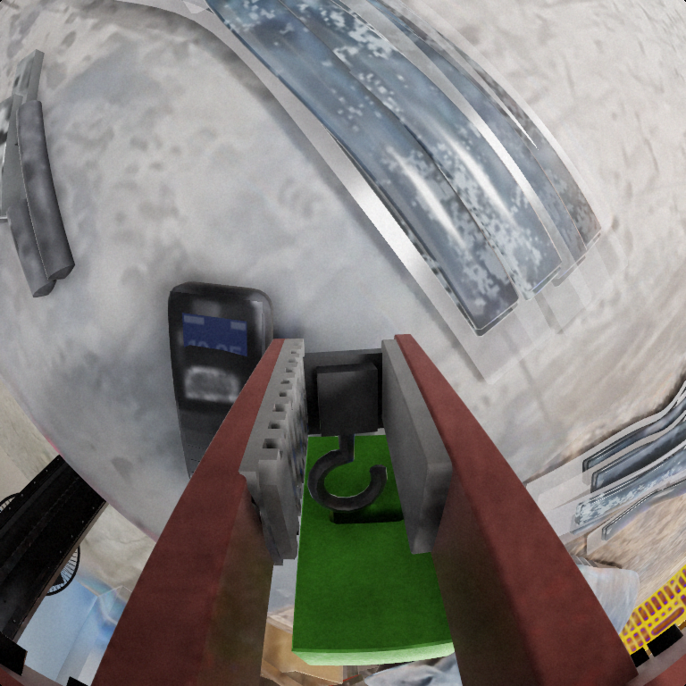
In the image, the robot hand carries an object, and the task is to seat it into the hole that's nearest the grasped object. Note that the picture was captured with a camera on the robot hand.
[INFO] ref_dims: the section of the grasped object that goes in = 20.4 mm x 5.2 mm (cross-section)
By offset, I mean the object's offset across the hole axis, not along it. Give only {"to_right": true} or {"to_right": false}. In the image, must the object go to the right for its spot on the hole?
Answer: {"to_right": true}

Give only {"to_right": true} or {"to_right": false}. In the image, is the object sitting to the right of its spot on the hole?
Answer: {"to_right": false}

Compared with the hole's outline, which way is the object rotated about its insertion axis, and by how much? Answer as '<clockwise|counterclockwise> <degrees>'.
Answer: counterclockwise 7

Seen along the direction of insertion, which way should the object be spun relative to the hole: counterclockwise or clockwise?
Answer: It should be spun clockwise.

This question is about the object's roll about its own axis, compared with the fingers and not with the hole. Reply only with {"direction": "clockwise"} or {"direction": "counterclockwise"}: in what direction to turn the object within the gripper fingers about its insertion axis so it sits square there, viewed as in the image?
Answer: {"direction": "clockwise"}

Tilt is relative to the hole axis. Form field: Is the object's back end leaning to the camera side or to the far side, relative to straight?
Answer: The back end leans 17° to the far side.

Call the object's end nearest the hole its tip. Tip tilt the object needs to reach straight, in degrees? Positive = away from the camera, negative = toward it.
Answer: +17°

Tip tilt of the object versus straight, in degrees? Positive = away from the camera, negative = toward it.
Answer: -17°
